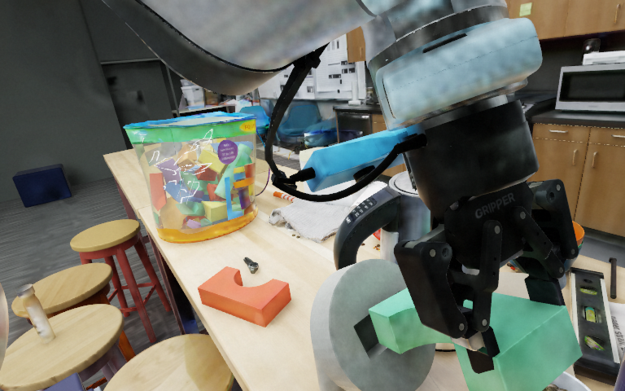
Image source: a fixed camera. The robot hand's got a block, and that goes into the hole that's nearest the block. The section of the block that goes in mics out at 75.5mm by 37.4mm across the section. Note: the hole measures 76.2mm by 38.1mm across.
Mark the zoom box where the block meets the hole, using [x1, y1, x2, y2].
[250, 51, 590, 391]
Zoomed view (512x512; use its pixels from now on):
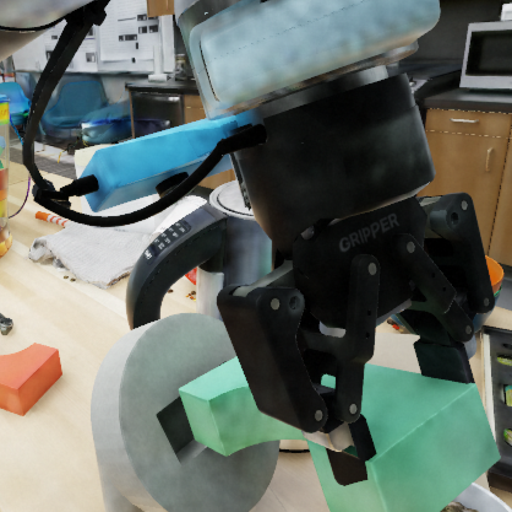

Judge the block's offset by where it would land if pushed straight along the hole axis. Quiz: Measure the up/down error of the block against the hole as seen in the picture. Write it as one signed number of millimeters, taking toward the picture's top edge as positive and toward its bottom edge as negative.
+11.9 mm

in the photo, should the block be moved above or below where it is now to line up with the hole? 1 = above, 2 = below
2

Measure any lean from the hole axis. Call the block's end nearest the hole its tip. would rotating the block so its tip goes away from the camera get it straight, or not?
no

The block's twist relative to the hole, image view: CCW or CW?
CW

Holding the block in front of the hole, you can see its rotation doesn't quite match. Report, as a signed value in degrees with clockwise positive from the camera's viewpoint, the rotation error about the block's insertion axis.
+3.3 degrees

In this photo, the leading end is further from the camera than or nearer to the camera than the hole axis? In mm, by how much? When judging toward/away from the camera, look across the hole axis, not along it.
further, 13.7 mm

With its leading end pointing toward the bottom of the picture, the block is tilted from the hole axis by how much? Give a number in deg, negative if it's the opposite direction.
-15.3
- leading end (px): (227, 390)
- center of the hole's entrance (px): (205, 410)
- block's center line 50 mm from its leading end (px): (277, 406)
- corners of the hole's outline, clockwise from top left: (154, 414), (225, 360), (251, 407), (182, 468)
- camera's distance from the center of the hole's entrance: 39.0 cm
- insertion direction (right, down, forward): [-0.44, 0.37, 0.82]
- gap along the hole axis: 11.4 mm
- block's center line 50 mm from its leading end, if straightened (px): (280, 383)
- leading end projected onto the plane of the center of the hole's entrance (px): (217, 391)
